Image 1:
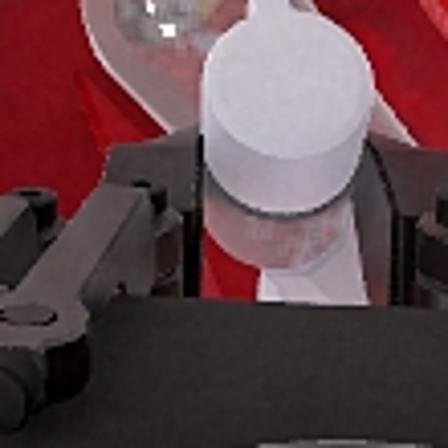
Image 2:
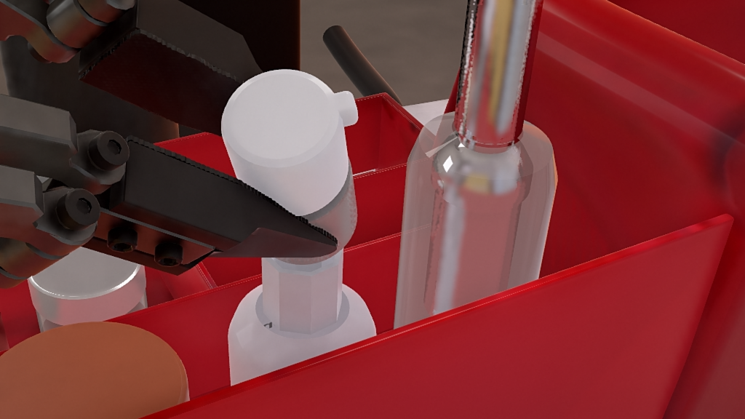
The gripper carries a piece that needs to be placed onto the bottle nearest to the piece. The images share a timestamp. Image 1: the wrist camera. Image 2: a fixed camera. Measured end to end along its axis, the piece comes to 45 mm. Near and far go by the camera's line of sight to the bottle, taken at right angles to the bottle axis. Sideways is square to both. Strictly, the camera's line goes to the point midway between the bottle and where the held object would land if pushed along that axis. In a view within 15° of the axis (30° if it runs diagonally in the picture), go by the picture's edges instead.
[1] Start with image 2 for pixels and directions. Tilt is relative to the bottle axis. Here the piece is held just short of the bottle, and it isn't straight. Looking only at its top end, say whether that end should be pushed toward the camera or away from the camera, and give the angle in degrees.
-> Away from the camera, 27.2°
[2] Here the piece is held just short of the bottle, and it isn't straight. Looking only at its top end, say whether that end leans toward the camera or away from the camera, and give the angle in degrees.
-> Toward the camera, 27.2°
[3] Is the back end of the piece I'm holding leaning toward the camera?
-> Yes.
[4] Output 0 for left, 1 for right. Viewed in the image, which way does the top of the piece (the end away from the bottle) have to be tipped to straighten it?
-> 1
